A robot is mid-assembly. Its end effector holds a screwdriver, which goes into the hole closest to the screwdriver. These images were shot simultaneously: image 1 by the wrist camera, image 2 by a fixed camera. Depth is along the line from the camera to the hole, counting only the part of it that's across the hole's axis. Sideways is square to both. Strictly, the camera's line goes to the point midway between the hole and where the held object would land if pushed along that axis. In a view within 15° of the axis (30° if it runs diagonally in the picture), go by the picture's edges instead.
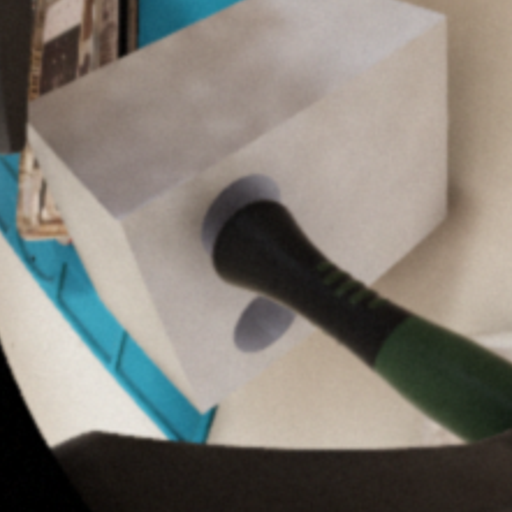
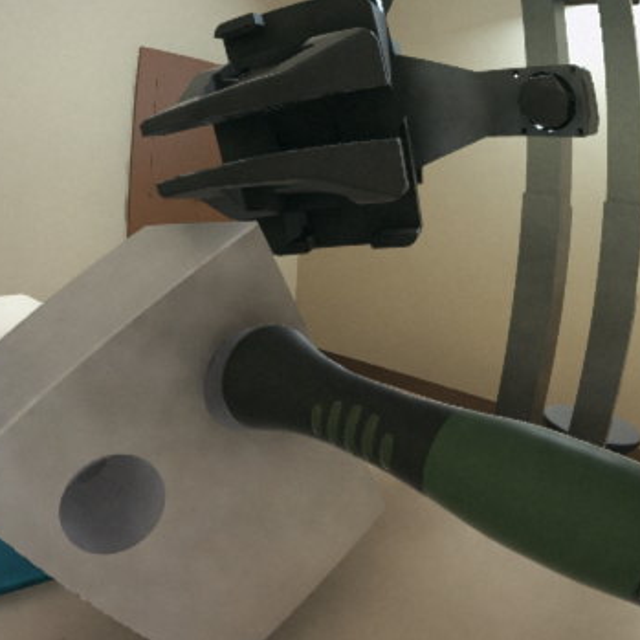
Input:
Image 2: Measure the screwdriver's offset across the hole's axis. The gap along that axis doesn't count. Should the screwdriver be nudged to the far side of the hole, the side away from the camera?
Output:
Yes
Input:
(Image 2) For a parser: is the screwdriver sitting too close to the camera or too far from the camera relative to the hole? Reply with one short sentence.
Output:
It is too close to the camera.
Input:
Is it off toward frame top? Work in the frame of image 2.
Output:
Yes
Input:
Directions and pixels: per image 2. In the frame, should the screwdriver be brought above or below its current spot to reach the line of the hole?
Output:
Below
